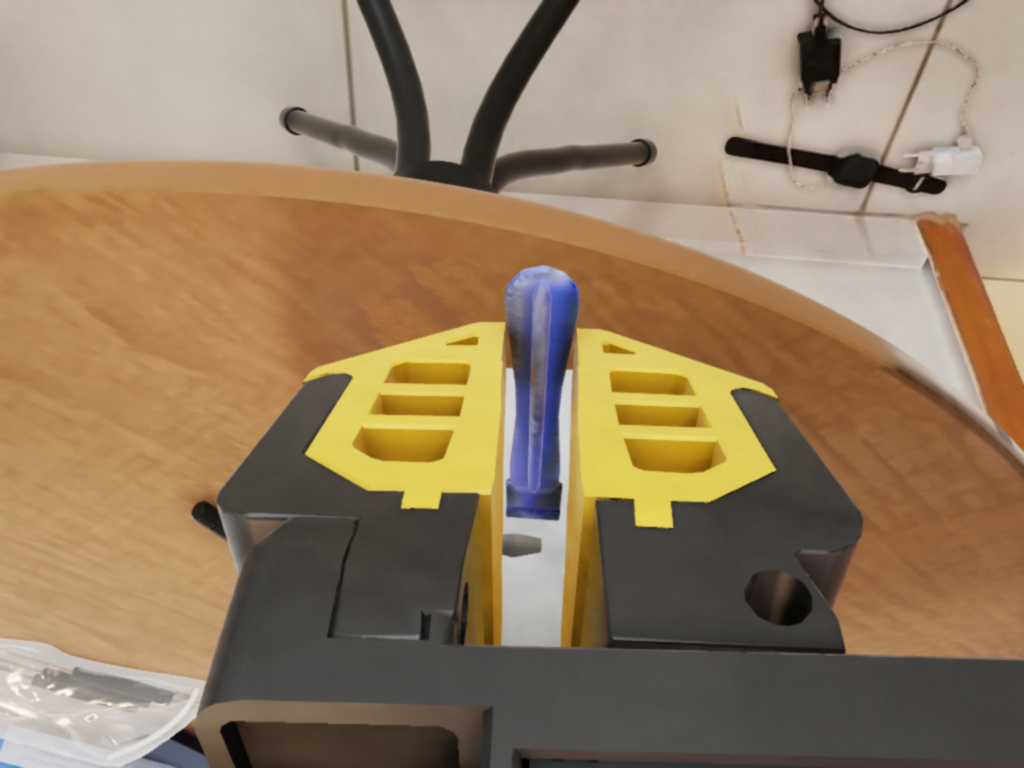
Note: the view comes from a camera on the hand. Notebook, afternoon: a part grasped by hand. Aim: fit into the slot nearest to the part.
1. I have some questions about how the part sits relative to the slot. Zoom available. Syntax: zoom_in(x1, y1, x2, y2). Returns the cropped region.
zoom_in(380, 290, 710, 620)
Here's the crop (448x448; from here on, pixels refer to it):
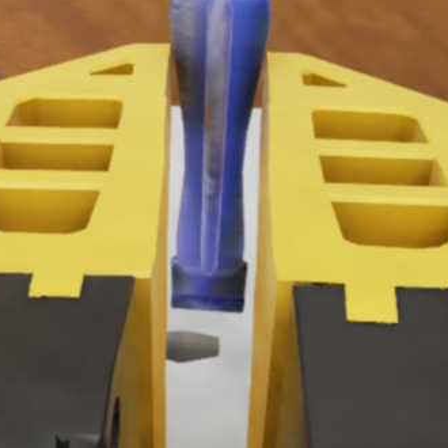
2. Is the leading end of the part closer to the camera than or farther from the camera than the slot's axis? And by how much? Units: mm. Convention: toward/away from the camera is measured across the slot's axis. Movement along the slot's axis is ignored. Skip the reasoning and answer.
closer, 2.8 mm
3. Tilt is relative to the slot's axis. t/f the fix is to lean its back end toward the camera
false
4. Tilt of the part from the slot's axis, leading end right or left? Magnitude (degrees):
left, 1°
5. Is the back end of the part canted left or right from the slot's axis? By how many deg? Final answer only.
right, 1°
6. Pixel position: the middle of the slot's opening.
[181, 346]
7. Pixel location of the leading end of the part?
[207, 302]
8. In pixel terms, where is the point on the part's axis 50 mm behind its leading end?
[215, 134]
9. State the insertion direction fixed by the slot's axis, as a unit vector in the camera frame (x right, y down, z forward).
[0.01, 0.66, 0.76]
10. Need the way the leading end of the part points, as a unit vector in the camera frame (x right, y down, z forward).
[0.00, 0.53, 0.85]
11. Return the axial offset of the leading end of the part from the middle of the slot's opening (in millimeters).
17.6 mm
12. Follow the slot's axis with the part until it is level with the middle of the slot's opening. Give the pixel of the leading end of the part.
[207, 361]
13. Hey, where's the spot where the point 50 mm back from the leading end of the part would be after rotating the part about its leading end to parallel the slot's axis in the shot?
[209, 84]
